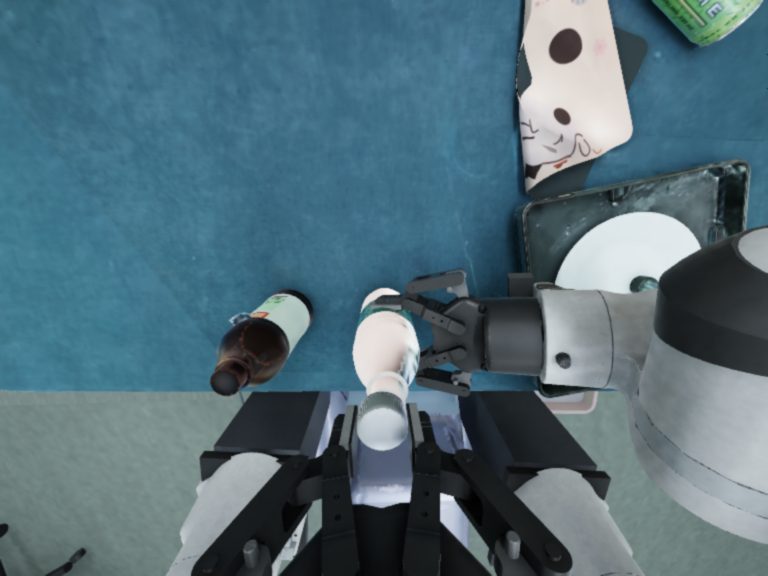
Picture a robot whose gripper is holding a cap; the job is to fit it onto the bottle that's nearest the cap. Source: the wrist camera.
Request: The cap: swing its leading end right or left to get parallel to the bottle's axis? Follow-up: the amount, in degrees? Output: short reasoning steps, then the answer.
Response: Leading end at [382, 412]
10 mm back along its center line: [382, 421]
If it were straight, that would be at [382, 422]
The difference has a component of 0.0 px left
At about 1.55 px/mm, that's 0.0 / 1.55 = 0.0 mm
Its tail end leans asin(0.0 / 10) = 0° that way
So: 0 deg

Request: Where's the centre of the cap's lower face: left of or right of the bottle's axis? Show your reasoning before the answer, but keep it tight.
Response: Leading end at [382, 412], bottle at [387, 403]
Gap along the axis ≈ 10.6 mm
Pushed straight on, it lands at [382, 402]
Its miss has a component of 5.4 px left
Scale that way ≈ 1.4 px/mm
Offset = 5.4 / 1.4 = 3.9 mm
So: left

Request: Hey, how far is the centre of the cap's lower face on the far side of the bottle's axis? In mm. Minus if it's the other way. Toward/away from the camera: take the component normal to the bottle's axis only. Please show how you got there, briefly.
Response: Leading end at [382, 412], bottle at [387, 403]
Gap along the axis ≈ 10.6 mm
Pushed straight on, it lands at [382, 402]
Its miss has a component of 0.5 px toward the camera
Scale that way ≈ 1.23 px/mm
Offset = 0.5 / 1.23 = 0.4 mm
So: -0.4

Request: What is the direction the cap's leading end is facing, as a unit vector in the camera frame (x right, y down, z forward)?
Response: [-0.01, -0.23, 0.97]

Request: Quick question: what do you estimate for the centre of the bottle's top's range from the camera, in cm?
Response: 23.2 cm

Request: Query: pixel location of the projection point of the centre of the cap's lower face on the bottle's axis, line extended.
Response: [388, 412]

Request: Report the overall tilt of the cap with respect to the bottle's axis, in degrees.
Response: 1 deg

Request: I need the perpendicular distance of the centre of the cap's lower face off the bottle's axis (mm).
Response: 3.9 mm
